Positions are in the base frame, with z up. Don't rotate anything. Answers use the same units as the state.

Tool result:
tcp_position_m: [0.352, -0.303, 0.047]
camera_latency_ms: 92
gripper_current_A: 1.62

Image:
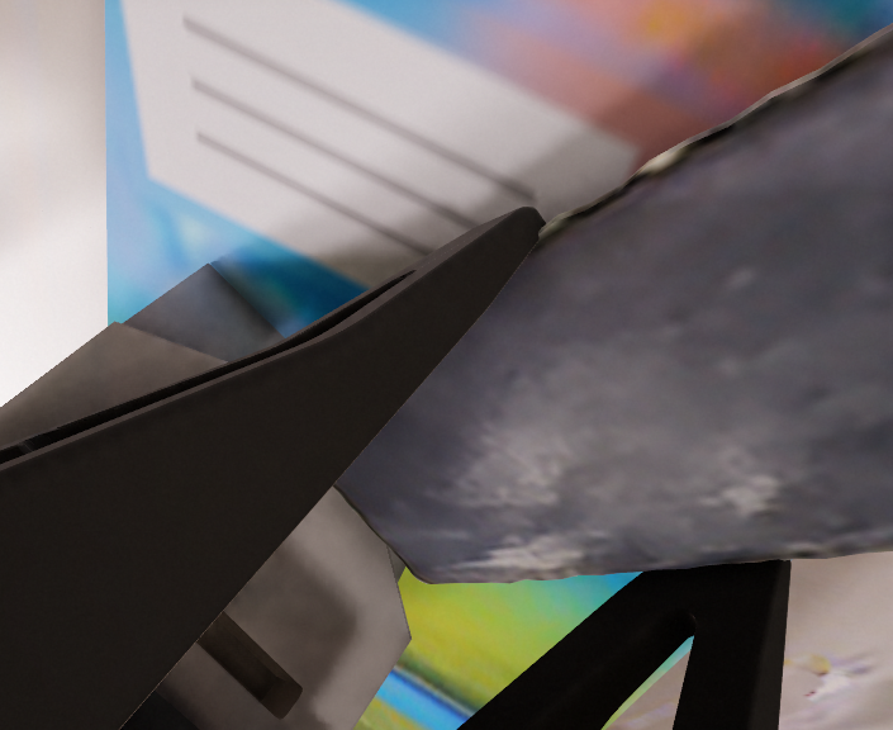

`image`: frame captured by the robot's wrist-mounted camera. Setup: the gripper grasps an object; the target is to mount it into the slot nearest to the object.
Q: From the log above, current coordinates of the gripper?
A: [0.352, -0.303, 0.047]
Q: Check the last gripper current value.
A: 1.62 A
